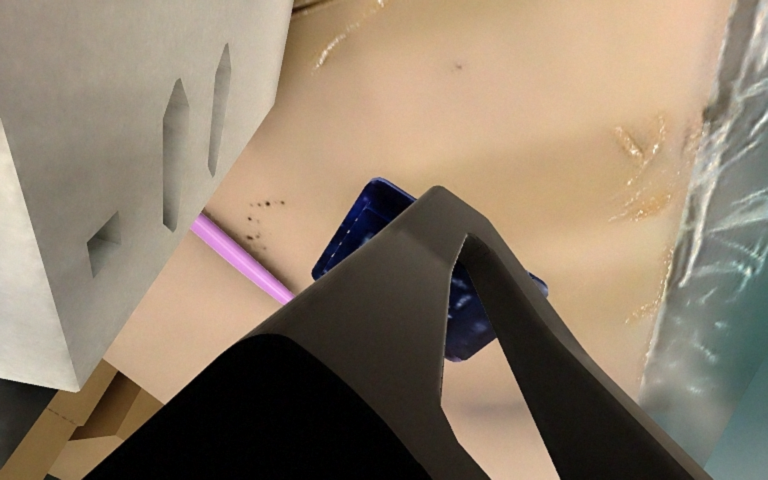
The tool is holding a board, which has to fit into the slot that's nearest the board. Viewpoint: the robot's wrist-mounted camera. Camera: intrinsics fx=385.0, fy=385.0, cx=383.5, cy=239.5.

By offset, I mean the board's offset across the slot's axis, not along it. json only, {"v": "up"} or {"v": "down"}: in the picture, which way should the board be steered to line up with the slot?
{"v": "up"}
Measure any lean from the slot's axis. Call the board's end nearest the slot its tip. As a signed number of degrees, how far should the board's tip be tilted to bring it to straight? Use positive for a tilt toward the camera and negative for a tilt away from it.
+4°
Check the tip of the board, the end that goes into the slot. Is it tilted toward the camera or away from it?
Away from it
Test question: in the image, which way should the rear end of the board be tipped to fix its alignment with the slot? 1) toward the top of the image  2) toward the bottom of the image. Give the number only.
1
